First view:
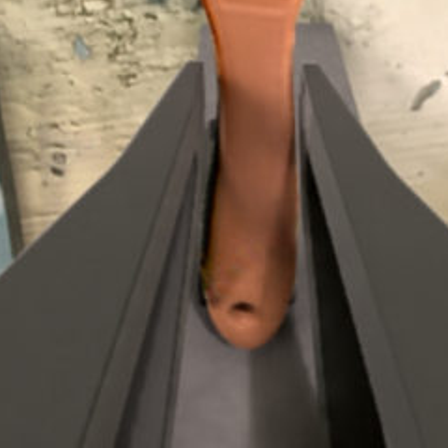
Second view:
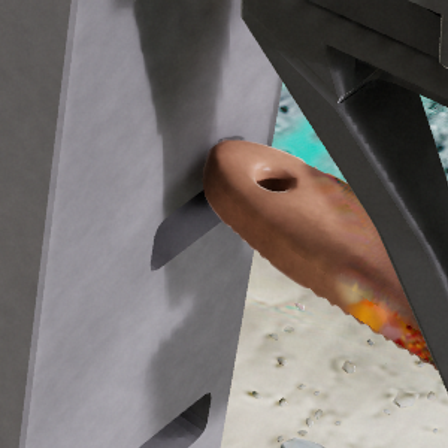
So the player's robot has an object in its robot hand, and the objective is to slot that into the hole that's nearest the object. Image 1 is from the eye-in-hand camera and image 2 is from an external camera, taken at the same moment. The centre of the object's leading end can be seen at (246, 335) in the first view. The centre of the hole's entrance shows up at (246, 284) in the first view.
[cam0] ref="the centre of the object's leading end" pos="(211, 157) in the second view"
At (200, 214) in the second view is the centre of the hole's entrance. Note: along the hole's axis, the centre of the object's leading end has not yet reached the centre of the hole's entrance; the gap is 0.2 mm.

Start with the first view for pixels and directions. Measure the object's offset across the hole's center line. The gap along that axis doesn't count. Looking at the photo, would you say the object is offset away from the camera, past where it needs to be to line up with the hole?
No
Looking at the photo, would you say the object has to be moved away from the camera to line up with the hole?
Yes
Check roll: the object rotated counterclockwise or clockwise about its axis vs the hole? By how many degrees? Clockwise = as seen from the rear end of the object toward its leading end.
8 degrees clockwise
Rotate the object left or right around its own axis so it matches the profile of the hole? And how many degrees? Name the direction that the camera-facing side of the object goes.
8 degrees right
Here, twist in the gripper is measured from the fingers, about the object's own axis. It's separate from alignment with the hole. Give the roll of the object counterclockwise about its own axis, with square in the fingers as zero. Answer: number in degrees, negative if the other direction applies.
-6
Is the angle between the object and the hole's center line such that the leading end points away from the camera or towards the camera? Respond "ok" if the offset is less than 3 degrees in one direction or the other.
ok
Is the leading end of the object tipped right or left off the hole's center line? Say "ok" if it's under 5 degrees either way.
ok
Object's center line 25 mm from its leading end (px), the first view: (248, 249)
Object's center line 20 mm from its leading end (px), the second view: (315, 225)
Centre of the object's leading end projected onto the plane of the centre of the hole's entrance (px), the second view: (210, 157)
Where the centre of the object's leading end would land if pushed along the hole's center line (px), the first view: (246, 336)
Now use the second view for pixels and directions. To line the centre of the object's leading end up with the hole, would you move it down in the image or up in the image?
Down
